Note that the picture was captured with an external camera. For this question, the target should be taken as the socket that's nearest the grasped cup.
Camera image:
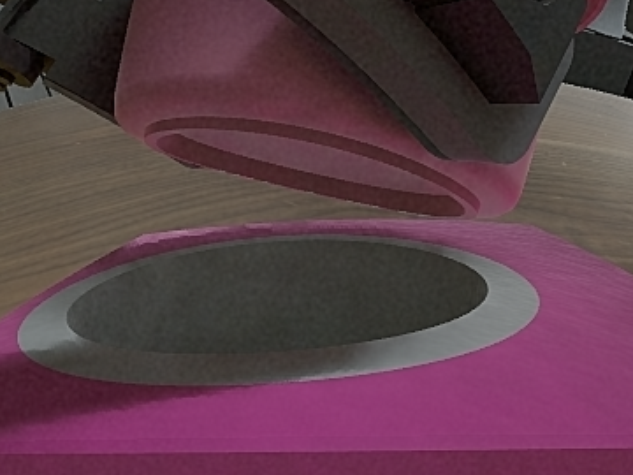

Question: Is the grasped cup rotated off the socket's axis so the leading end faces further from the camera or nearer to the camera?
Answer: Nearer
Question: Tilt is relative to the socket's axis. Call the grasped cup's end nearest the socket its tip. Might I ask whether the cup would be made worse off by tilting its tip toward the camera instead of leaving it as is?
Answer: Yes
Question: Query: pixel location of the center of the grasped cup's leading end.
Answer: [310, 175]
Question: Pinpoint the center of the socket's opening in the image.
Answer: [275, 275]
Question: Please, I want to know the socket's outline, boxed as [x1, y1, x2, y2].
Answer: [66, 240, 488, 353]
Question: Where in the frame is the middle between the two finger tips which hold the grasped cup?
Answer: [320, 106]
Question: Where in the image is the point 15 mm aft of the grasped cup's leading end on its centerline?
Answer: [332, 82]
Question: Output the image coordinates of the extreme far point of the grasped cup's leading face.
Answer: [299, 191]
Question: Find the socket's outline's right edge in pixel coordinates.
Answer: [476, 271]
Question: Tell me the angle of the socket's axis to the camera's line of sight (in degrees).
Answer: 77 degrees
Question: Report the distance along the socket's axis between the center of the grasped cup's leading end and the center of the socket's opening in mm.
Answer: 14.9 mm
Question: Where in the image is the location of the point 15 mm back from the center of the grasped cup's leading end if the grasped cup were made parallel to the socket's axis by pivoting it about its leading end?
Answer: [303, 75]
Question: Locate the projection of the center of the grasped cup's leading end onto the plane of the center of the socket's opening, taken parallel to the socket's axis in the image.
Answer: [316, 273]
